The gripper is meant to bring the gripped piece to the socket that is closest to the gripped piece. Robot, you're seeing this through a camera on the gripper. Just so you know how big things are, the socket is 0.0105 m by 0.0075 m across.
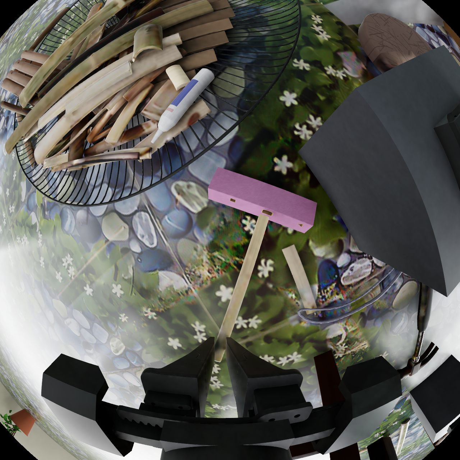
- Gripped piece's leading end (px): (264, 216)
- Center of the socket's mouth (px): (267, 212)
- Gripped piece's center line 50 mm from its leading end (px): (248, 265)
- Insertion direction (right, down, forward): [0.33, -0.88, 0.35]
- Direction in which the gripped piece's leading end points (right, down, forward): [0.33, -0.88, 0.35]
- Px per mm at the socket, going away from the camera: 0.5
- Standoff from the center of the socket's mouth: 8 mm
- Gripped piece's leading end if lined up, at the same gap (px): (265, 219)
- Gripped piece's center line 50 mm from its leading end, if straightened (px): (248, 265)
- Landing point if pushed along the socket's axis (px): (266, 209)
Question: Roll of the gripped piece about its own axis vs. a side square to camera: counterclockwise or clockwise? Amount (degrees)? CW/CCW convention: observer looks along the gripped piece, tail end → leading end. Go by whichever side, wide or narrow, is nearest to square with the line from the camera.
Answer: Can't tell exactly from this view: probably between 46° clockwise and 1° clockwise. I'd look again from closer, or from another side.
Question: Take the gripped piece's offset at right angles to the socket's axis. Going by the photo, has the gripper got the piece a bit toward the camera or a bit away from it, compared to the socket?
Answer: A bit toward the camera, 6 mm.
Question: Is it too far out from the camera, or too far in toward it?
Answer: Too far in toward the camera, 6 mm.
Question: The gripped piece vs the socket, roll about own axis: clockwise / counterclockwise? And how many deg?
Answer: Unclear from this view: somewhere between 26° clockwise and 19° counterclockwise. A closer look or another angle would help.
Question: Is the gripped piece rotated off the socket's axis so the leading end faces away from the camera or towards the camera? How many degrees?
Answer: 0°
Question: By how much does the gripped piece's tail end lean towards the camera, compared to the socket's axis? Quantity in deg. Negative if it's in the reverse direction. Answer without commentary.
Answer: 0
